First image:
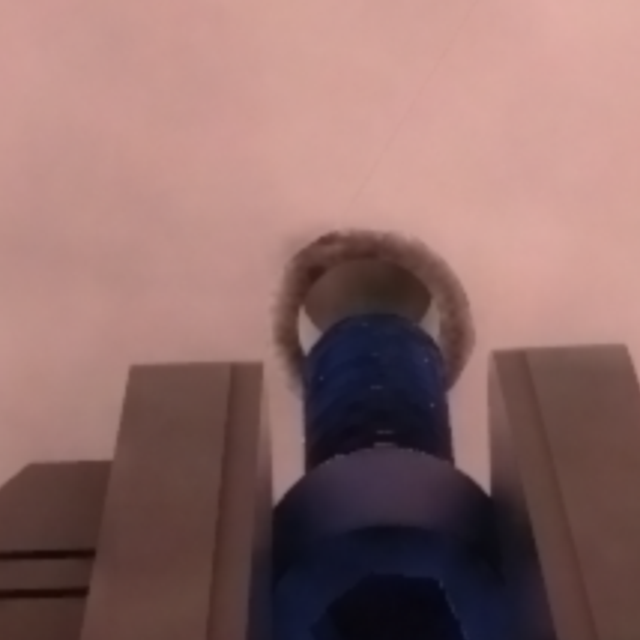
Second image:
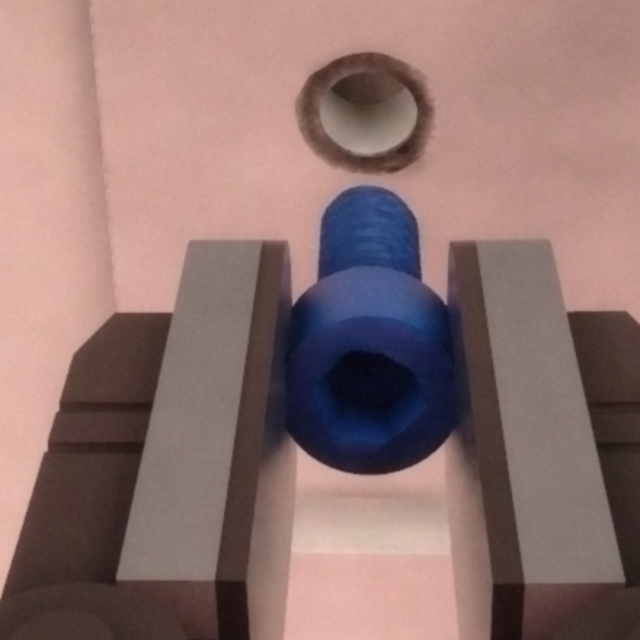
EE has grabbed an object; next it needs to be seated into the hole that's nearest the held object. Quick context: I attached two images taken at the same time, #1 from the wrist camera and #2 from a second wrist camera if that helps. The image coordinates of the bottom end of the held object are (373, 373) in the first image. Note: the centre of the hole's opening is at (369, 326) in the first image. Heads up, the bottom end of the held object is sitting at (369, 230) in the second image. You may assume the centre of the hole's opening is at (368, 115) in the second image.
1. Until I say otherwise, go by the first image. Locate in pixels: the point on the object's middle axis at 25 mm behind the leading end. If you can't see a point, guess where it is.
(387, 605)

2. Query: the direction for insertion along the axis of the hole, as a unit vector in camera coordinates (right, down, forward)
[0.00, -0.19, 0.98]

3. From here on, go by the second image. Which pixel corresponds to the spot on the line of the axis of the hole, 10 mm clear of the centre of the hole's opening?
(368, 173)

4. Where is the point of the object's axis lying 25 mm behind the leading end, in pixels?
(369, 377)

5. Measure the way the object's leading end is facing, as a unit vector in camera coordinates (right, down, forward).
[0.02, -0.44, 0.90]

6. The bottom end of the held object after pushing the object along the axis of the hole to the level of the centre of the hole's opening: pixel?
(368, 134)

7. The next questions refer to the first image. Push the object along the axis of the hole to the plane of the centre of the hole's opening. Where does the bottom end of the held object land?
(368, 296)

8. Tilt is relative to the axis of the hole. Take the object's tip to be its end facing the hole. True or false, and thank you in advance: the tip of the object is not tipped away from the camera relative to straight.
True

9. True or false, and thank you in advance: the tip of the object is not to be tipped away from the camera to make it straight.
False

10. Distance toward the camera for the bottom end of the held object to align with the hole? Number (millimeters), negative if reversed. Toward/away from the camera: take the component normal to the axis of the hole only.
-2.0

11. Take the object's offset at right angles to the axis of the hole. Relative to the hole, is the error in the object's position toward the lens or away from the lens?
Toward the lens

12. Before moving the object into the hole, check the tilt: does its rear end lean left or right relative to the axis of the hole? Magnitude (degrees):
0 deg
